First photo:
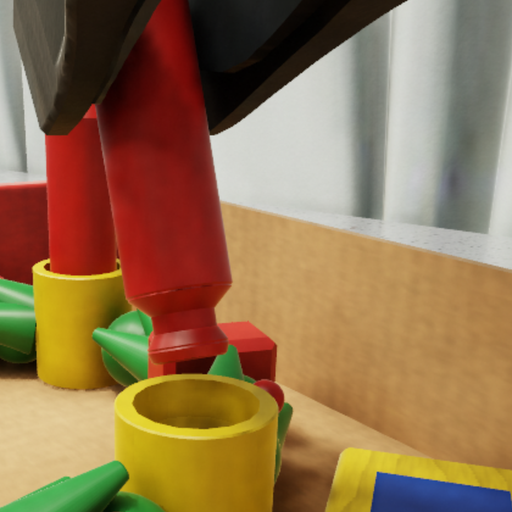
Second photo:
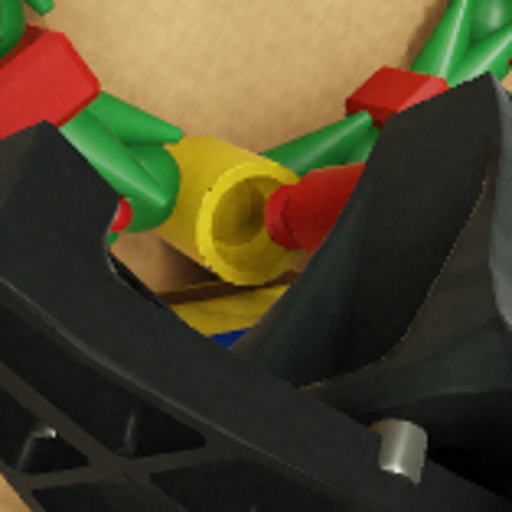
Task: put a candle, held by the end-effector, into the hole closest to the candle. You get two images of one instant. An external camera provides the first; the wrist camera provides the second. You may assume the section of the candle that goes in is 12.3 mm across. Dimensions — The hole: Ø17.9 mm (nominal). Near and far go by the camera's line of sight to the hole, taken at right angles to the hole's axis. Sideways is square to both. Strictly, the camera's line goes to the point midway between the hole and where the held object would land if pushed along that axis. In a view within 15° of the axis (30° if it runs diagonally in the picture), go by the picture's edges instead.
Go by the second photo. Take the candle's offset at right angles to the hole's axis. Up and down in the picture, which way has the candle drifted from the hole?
Up

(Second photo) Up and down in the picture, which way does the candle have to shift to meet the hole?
Down

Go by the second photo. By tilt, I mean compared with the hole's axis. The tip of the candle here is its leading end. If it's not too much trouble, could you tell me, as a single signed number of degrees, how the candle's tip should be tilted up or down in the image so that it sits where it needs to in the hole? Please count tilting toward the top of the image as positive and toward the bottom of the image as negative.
+21.1°

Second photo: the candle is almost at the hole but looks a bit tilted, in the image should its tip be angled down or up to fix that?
its tip should be angled up.

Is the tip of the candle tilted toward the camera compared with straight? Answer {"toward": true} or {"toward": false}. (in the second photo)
{"toward": true}

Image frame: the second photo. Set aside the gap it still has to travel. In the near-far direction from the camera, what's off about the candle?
It's too far from the camera.

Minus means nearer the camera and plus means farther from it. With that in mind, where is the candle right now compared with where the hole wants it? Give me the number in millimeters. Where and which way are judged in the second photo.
+1.7 mm
